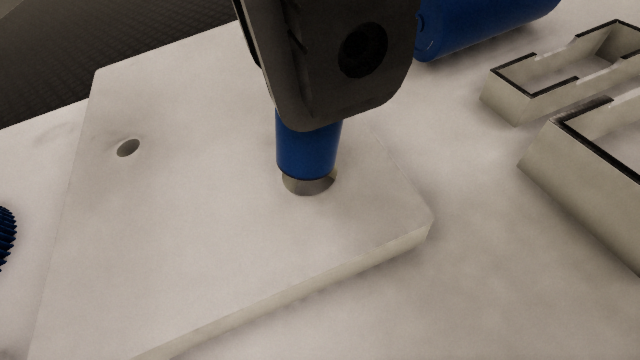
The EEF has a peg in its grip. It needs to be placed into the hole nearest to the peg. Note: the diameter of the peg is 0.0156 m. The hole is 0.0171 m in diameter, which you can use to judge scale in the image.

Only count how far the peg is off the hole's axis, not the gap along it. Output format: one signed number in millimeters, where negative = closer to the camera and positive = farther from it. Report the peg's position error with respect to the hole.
-5

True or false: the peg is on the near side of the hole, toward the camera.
True

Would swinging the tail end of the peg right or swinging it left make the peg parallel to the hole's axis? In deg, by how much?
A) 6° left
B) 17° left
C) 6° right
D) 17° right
B

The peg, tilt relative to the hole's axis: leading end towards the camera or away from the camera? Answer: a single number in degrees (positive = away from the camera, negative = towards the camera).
-5

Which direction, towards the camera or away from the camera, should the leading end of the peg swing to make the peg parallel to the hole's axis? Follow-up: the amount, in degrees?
away, 5°

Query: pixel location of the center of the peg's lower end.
(305, 160)

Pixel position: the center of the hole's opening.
(309, 171)

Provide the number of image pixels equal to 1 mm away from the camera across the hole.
2.6

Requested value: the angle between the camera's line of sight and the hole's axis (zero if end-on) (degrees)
38°

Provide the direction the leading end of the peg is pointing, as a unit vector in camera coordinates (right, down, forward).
[-0.10, 0.69, 0.72]

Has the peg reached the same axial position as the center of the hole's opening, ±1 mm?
no

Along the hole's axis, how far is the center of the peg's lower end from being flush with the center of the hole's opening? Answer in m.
0.011 m

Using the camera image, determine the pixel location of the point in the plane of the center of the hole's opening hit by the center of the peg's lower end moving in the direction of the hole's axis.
(313, 183)

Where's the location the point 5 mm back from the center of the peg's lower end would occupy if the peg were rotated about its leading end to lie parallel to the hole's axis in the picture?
(301, 148)

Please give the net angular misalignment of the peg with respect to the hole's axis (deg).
17°

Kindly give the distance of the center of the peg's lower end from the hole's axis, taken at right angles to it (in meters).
0.005 m
